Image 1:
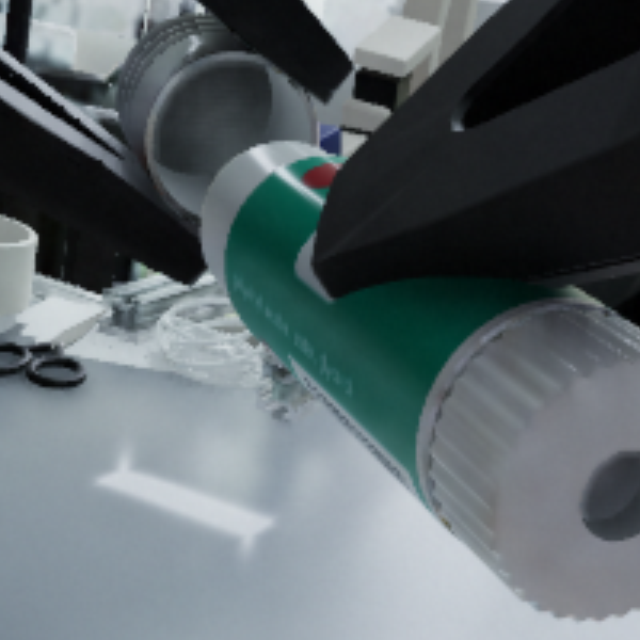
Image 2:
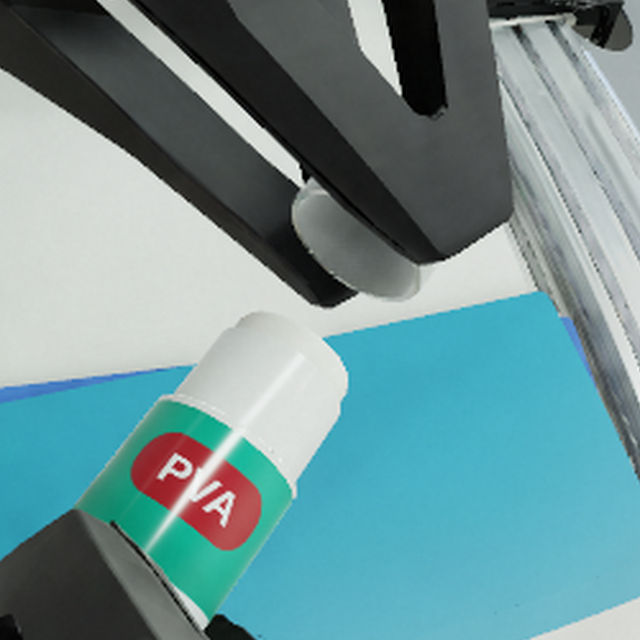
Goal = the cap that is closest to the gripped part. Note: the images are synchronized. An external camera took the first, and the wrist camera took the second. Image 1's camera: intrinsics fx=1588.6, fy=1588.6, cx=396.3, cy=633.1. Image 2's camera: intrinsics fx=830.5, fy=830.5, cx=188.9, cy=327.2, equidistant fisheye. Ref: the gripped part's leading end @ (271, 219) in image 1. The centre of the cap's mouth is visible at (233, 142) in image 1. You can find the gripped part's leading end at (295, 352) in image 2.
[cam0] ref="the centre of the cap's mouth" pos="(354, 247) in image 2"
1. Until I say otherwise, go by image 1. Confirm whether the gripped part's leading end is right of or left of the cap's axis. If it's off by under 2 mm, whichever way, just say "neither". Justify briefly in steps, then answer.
Leading end at (271, 219), cap at (233, 142)
Gap along the axis ≈ 14.8 mm
Pushed straight in, it lands at (240, 179)
Its miss has a component of 5.2 px right
Scale that way ≈ 8.91 px/mm
Offset = 5.2 / 8.91 = 0.6 mm
Answer: neither
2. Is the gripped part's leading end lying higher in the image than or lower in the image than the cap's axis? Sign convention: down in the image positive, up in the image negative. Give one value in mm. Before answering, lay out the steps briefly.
Leading end at (271, 219), cap at (233, 142)
Gap along the axis ≈ 14.8 mm
Pushed straight in, it lands at (240, 179)
Its miss has a component of 36.6 px down in the image
Scale that way ≈ 9.1 px/mm
Offset = 36.6 / 9.1 = 4.0 mm
Answer: +4.0
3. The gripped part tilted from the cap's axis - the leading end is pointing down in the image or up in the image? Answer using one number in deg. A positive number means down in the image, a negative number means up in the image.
+3
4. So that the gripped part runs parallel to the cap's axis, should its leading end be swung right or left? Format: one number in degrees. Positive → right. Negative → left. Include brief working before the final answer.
Leading end at (271, 219)
50 mm back along its center line: (465, 371)
If it were straight, that would be at (419, 413)
The difference has a component of 46.7 px right
At about 12.23 px/mm, that's 46.7 / 12.23 = 3.8 mm
Its rear end leans asin(3.8 / 50) = 4° that way, so its leading end points left
Answer: +4
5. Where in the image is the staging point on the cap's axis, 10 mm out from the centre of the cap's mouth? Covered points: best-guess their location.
(253, 168)
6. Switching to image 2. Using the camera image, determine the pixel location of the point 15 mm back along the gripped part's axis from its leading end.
(227, 447)
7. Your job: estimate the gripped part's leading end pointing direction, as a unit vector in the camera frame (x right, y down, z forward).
[0.57, -0.71, 0.40]
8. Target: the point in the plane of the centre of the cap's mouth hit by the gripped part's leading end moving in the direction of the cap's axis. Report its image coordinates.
(360, 269)
